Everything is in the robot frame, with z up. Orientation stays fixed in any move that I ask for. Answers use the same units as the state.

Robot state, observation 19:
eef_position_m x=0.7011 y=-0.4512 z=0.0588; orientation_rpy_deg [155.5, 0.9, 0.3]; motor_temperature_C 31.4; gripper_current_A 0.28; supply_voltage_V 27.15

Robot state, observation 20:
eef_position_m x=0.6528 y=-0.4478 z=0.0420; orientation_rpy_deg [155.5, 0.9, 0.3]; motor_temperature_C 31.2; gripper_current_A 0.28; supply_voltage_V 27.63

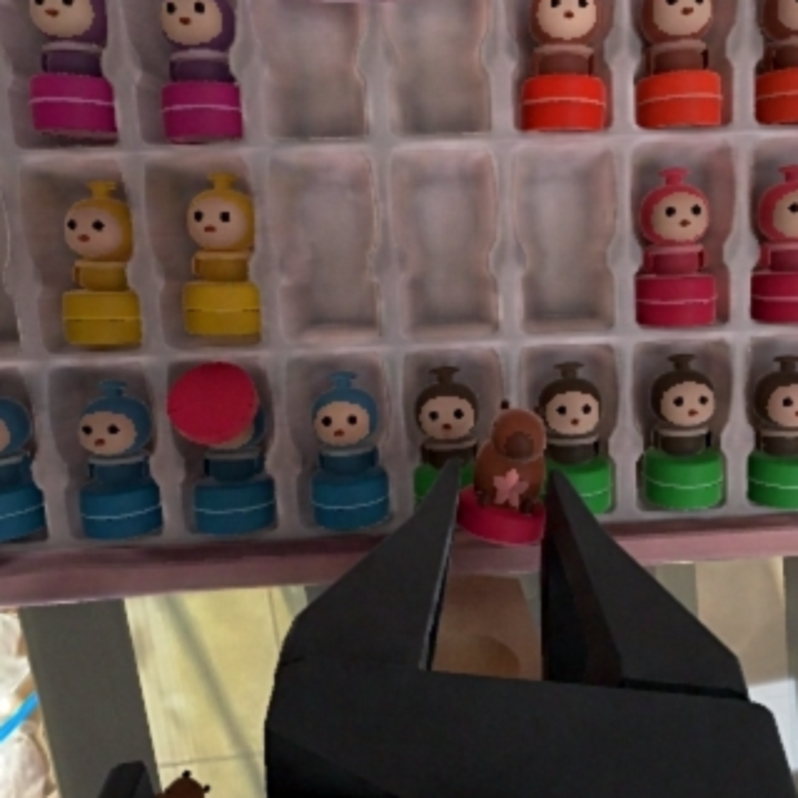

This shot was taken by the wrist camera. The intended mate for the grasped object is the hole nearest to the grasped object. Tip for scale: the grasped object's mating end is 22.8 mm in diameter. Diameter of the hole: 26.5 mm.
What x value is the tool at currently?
0.6528
